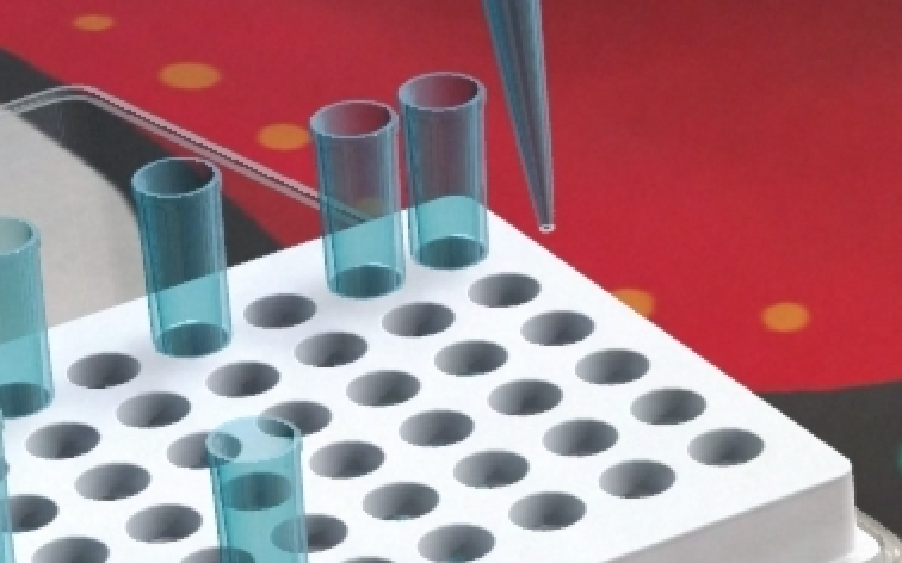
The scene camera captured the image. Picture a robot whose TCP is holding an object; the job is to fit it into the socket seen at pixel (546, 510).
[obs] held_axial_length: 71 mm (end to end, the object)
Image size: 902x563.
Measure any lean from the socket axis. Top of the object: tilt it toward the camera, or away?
Away
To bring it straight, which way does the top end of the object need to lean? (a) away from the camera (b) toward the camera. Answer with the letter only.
a
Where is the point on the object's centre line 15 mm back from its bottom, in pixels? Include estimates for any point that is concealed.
(525, 94)
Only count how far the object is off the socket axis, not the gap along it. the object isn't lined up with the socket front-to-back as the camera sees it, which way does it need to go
forward, toward the camera
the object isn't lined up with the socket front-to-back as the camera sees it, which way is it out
back, away from the camera
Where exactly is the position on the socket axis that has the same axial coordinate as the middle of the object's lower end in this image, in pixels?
(529, 246)
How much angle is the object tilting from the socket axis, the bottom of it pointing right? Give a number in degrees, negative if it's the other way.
5
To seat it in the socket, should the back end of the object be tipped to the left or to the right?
right
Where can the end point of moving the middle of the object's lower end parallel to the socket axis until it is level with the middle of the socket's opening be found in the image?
(563, 491)
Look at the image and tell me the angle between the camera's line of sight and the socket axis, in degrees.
60°
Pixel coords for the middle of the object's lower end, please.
(547, 227)
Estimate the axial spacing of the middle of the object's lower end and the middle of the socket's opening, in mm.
29.4 mm
